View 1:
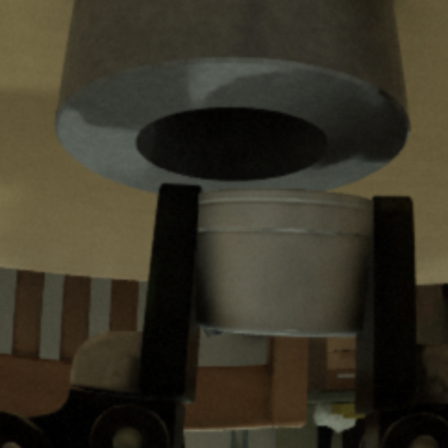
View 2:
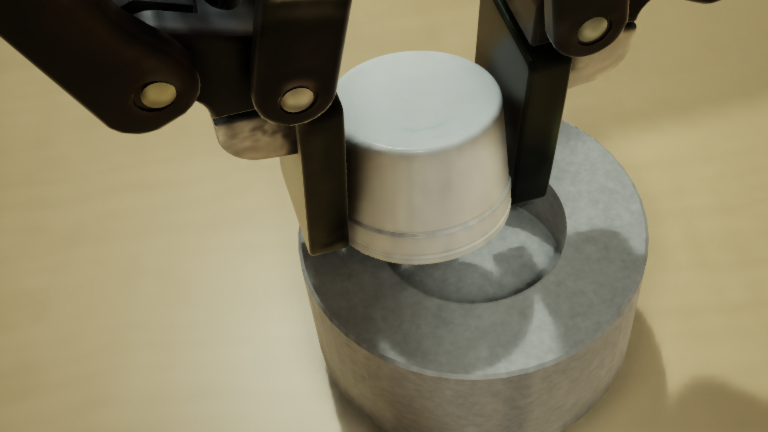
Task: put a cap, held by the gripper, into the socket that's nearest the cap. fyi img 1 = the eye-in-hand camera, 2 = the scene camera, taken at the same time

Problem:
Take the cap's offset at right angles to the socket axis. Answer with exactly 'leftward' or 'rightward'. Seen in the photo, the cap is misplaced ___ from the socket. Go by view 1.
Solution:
rightward
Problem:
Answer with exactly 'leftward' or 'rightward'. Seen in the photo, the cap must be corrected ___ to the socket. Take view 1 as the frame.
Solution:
leftward
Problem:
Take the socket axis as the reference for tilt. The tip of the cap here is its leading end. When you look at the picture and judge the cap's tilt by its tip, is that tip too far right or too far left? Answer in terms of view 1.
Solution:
The tip is too far right.
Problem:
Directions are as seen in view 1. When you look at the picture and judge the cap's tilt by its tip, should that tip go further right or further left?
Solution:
The tip should go further left.
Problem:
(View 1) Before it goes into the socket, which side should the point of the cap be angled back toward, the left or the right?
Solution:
It should be angled back toward the left.
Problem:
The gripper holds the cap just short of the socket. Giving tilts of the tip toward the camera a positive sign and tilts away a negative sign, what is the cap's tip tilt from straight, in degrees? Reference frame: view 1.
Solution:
+10°
